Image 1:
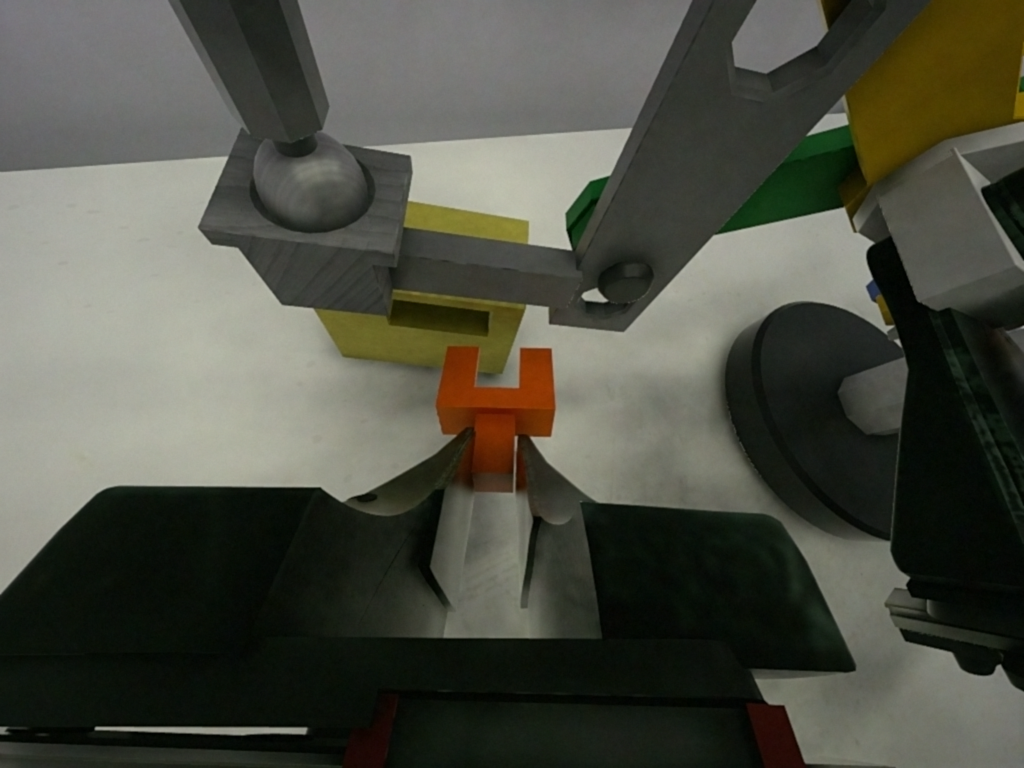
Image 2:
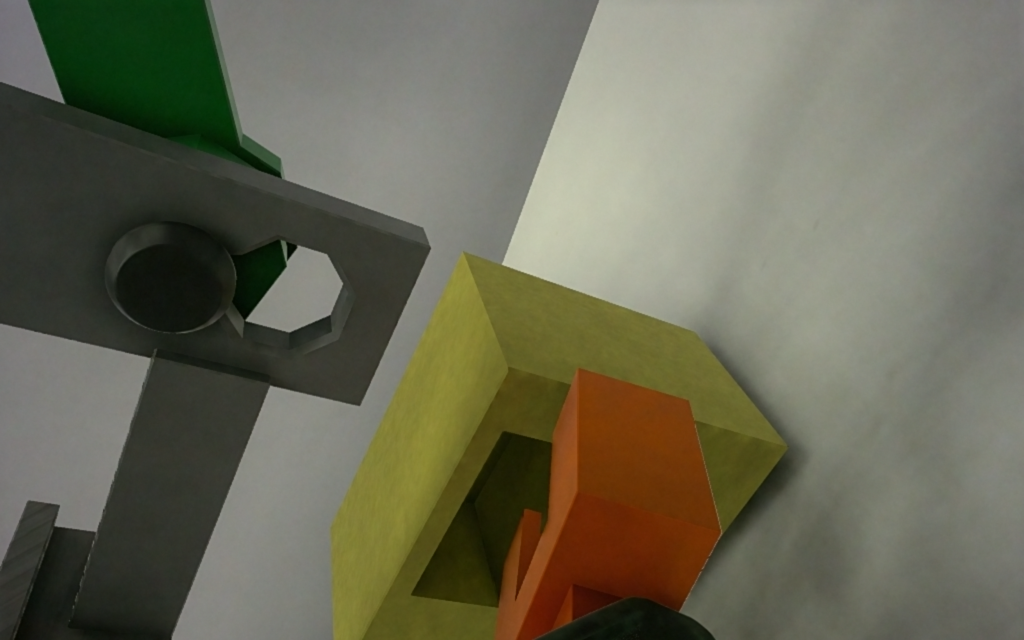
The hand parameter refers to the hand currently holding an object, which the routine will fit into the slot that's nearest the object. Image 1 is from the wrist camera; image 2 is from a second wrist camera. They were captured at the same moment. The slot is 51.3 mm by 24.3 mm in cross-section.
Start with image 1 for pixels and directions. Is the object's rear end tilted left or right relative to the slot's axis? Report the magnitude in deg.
left, 2°
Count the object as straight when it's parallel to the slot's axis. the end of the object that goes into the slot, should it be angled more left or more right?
left
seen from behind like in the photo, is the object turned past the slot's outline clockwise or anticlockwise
anticlockwise
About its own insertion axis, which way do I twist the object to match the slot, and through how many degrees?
Clockwise, through 10 degrees.
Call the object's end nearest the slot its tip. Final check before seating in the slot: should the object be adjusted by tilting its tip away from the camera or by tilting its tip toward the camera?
It should be adjusted by tilting its tip 18° toward the camera.
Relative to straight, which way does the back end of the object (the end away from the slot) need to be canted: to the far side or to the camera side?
Far side
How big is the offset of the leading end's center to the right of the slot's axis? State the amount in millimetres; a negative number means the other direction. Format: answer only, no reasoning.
31.6
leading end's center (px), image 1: (500, 362)
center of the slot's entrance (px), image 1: (438, 318)
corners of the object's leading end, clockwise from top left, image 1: (447, 345), (551, 347), (548, 378), (452, 376)
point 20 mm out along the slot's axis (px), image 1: (433, 355)
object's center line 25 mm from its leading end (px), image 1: (497, 403)
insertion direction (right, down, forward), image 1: [0.04, -0.92, 0.38]
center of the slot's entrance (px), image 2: (501, 526)
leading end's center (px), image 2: (590, 486)
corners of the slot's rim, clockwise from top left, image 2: (503, 430), (598, 454), (500, 608), (410, 595)
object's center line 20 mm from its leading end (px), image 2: (592, 560)
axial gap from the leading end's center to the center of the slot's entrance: 20.4 mm
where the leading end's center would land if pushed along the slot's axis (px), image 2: (561, 420)
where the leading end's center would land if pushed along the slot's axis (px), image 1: (502, 325)
